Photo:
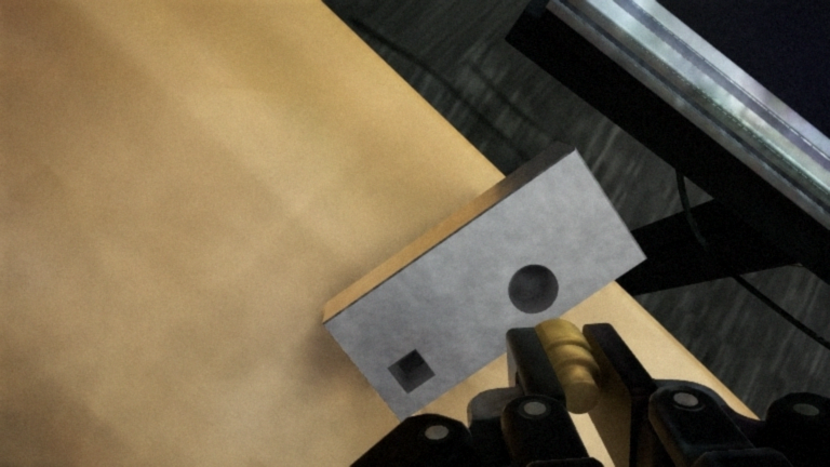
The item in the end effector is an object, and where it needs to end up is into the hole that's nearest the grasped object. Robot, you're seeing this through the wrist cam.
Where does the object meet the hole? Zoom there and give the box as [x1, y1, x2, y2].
[420, 220, 630, 430]
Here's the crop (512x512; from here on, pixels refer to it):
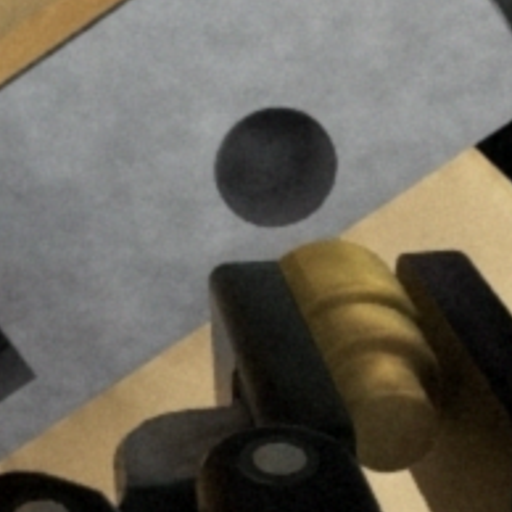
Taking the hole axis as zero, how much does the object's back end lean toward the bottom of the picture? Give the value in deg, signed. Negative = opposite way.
+3.6
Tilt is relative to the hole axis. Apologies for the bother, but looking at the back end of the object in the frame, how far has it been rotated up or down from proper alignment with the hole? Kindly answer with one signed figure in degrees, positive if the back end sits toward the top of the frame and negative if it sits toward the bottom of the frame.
-3.6°
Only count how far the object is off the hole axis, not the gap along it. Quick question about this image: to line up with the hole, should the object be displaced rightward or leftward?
It should be displaced rightward.
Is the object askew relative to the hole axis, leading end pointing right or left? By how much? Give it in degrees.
left, 0.3 degrees
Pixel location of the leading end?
(325, 307)
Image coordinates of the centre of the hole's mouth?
(275, 167)
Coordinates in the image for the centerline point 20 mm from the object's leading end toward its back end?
(378, 407)
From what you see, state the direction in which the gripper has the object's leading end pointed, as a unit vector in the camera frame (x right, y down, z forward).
[-0.04, -0.29, 0.96]
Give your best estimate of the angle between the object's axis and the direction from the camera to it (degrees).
29.7 degrees
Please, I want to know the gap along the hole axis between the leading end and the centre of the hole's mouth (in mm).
46.3 mm
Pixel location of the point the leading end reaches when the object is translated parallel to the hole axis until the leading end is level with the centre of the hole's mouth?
(239, 168)
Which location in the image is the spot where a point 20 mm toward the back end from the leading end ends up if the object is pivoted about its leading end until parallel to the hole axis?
(377, 394)
